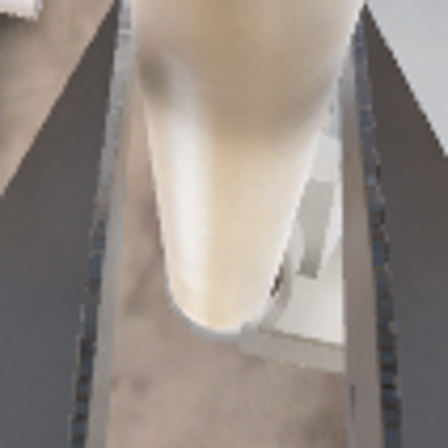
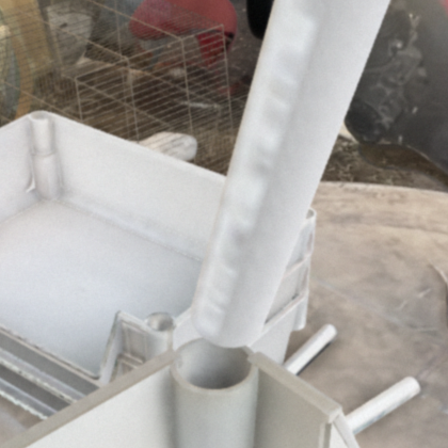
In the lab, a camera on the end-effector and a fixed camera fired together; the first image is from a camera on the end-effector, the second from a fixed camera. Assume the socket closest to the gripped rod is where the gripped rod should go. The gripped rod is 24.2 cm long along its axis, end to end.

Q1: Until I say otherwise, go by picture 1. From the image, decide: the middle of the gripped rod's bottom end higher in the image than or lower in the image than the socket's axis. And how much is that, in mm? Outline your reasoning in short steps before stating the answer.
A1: Leading end at (221, 273), socket at (228, 278)
Gap along the axis ≈ 13.2 mm
Pushed straight in, it lands at (230, 257)
Its miss has a component of 21.3 px toward the top of the picture
Scale that way ≈ 7.17 px/mm
Offset = 21.3 / 7.17 = 3.0 mm
Final answer: 3.0 mm higher
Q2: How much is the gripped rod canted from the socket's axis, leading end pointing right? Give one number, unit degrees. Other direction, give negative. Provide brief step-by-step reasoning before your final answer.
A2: Leading end at (221, 273)
50 mm back along its center line: (226, 212)
If it were straight, that would be at (177, 358)
The difference has a component of 46.2 px right
At about 9.45 px/mm, that's 46.2 / 9.45 = 4.9 mm
Its rear end leans asin(4.9 / 50) = 6° that way, so its leading end points left
Final answer: -6
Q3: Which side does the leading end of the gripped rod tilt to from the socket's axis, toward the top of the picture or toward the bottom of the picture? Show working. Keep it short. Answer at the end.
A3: Leading end at (221, 273)
50 mm back along its center line: (226, 212)
If it were straight, that would be at (177, 358)
The difference has a component of 142.3 px toward the top of the picture
At about 9.63 px/mm, that's 142.3 / 9.63 = 14.8 mm
Its rear end leans asin(14.8 / 50) = 17° that way, so its leading end points toward the bottom of the picture
Final answer: down
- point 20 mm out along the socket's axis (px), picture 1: (215, 306)
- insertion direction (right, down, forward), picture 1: [0.02, 0.08, 1.00]
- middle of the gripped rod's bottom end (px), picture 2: (226, 318)
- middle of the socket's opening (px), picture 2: (213, 363)
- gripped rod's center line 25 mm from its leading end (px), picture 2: (255, 229)
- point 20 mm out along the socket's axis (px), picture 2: (214, 283)
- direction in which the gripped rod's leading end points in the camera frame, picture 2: [-0.16, 0.58, 0.80]
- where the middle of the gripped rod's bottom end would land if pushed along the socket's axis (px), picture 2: (225, 370)
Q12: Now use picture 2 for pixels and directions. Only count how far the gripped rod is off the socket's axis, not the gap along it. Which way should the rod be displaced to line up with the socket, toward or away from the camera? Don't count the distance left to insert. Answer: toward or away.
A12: away
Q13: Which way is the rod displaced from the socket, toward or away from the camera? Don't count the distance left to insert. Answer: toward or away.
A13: toward
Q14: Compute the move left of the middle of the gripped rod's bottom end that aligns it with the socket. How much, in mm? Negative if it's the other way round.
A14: 2.3
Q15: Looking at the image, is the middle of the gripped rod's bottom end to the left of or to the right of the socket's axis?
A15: right
